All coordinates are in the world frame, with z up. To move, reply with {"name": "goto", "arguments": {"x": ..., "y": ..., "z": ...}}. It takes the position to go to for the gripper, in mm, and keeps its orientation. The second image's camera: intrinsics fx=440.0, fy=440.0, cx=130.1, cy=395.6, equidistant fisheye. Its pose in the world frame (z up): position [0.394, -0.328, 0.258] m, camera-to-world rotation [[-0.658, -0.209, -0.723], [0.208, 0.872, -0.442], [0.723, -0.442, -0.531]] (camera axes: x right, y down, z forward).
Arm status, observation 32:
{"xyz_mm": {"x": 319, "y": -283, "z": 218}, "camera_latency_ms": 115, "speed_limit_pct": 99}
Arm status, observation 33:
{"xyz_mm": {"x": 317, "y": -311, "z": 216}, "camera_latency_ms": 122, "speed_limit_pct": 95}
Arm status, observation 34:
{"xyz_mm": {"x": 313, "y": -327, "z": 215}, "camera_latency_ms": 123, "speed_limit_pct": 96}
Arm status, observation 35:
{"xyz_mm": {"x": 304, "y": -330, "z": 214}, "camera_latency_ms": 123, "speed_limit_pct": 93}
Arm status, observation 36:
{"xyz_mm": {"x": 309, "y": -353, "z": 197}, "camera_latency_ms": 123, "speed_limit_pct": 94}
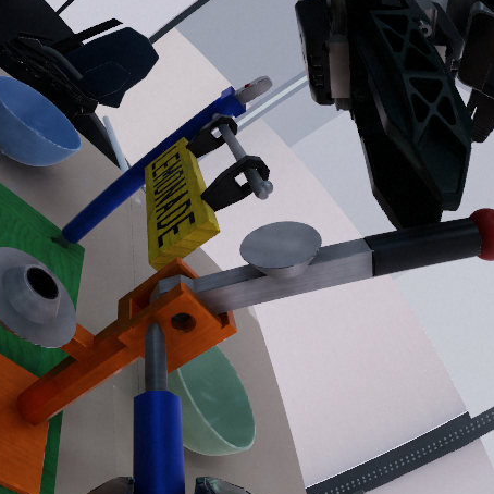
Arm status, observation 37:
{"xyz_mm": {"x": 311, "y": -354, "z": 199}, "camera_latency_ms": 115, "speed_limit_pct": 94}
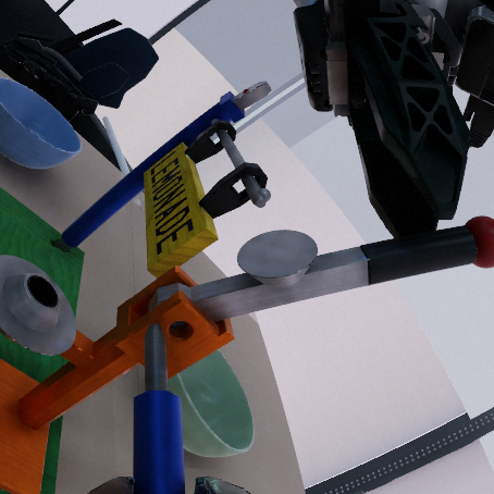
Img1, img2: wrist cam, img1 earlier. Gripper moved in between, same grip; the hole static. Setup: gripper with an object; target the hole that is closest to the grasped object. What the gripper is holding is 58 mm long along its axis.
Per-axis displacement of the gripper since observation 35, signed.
{"x": 7, "y": -24, "z": -15}
